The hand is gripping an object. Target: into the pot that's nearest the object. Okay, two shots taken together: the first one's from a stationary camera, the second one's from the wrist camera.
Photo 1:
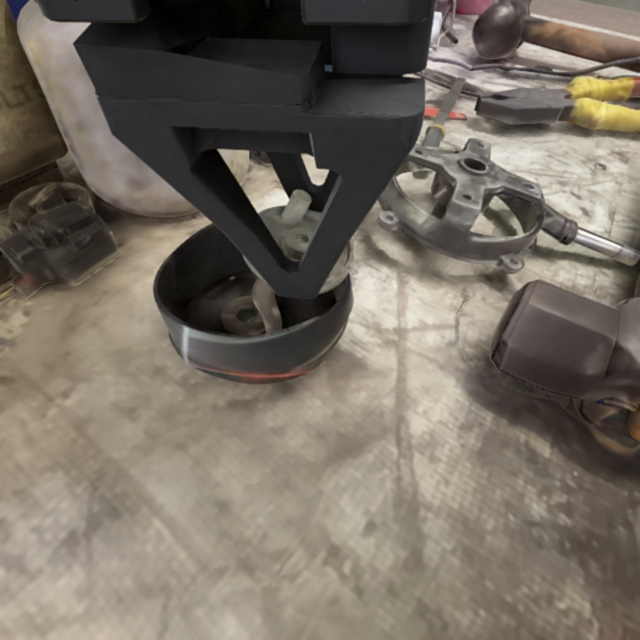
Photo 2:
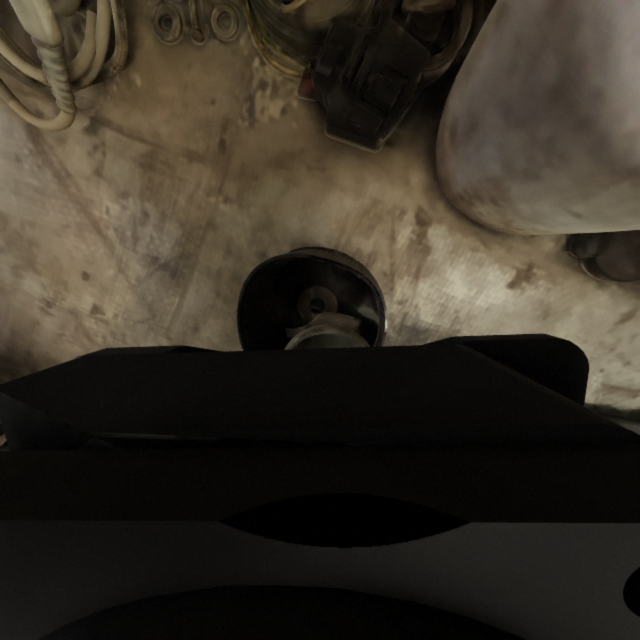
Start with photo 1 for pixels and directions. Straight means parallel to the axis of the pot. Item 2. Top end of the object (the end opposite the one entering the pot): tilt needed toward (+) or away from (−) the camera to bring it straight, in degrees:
-4°

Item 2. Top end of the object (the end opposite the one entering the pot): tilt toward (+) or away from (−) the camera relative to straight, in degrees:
4°

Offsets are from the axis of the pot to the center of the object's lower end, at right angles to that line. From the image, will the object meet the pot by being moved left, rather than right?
Yes

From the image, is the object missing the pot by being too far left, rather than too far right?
No

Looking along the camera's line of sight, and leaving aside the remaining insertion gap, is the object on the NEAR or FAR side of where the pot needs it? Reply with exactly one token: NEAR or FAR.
FAR

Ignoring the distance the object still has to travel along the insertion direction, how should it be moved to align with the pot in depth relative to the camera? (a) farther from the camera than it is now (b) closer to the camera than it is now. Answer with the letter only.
b

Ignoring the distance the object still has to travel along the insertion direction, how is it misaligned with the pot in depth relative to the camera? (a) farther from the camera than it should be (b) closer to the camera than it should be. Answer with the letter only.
a

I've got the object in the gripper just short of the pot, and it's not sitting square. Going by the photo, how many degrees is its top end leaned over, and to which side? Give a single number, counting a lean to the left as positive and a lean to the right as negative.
-9°
